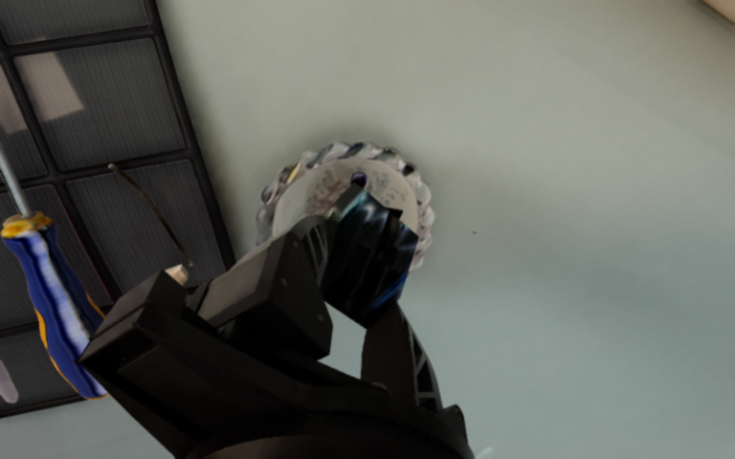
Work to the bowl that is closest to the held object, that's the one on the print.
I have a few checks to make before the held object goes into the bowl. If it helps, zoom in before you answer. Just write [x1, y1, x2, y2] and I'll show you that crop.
[200, 60, 490, 350]
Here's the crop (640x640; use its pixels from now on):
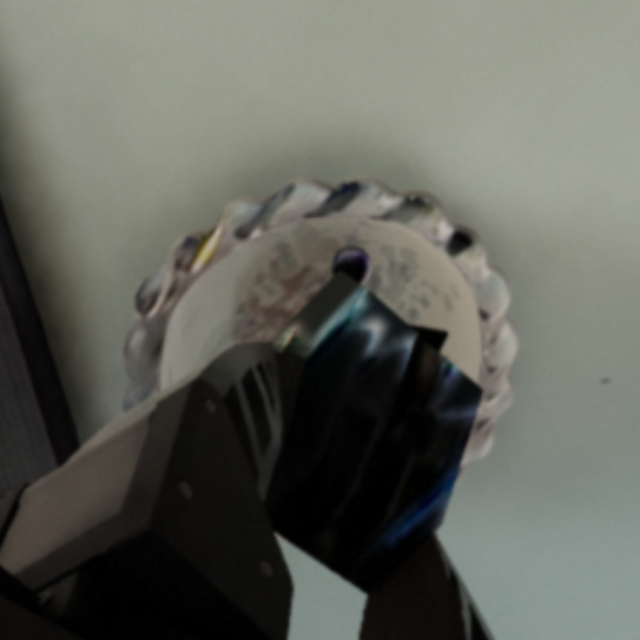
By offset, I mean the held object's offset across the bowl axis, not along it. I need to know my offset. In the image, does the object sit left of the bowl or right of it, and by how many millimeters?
Right of it, 1 mm
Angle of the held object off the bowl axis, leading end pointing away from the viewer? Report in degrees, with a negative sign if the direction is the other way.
7
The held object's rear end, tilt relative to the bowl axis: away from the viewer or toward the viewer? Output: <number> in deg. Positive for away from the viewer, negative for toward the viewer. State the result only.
-7
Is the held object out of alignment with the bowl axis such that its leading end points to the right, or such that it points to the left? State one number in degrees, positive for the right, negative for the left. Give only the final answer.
-13
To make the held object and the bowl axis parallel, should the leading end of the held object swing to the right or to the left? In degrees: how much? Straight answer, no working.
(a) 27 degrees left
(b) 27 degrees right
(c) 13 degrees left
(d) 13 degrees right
d
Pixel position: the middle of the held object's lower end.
(342, 420)
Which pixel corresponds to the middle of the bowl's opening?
(325, 376)
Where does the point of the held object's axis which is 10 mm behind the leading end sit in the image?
(358, 435)
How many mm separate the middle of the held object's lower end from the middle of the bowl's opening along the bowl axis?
21 mm
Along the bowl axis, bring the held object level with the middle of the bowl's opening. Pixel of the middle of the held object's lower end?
(329, 376)
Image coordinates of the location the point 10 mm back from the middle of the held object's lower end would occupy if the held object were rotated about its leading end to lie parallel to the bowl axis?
(349, 444)
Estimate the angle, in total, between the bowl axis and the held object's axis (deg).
15
